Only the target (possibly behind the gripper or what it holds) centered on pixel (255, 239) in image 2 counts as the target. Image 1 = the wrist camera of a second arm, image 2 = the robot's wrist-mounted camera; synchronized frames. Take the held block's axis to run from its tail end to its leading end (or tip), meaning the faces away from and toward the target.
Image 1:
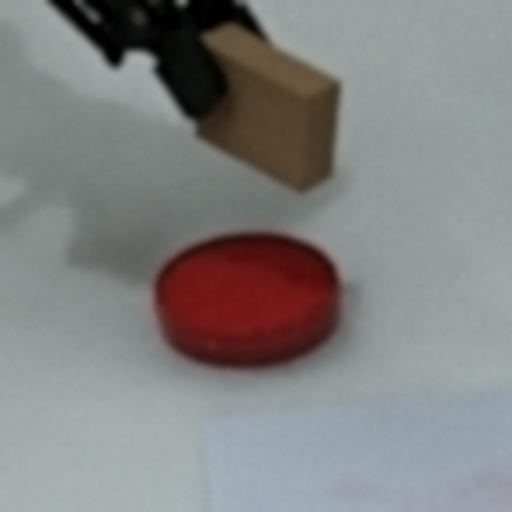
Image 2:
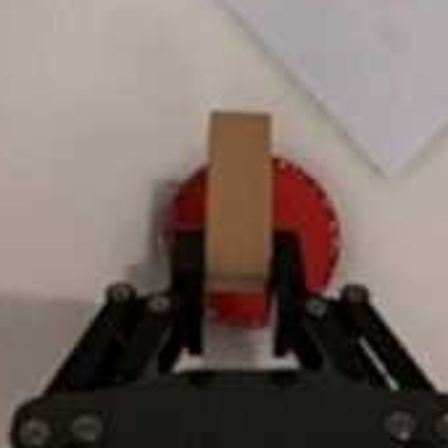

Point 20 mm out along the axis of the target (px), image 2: (265, 233)
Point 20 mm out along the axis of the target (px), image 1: (239, 223)
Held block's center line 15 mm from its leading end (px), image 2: (236, 204)
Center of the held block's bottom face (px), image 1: (263, 157)
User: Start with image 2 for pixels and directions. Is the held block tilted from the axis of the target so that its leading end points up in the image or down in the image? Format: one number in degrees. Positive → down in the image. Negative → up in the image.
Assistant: +8.0
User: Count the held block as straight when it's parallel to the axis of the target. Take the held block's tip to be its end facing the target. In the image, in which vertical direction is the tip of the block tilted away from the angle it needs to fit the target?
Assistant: Down
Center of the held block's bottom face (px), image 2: (234, 218)
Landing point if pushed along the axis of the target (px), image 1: (275, 267)
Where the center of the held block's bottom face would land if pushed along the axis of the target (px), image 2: (220, 230)
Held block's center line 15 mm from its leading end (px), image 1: (266, 108)
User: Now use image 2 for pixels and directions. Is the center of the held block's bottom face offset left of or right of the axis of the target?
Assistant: Left
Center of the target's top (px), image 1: (246, 282)
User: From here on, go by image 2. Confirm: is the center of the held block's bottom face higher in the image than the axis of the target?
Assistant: Yes
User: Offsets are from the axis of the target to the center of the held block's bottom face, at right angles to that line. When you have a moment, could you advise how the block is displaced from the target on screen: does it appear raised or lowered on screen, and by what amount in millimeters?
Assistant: Raised, 2.9 mm
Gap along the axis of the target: 36.5 mm
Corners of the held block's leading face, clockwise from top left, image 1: (193, 137), (226, 120), (334, 177), (302, 195)
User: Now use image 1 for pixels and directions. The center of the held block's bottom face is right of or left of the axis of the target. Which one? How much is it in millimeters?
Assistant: 10.3 mm right
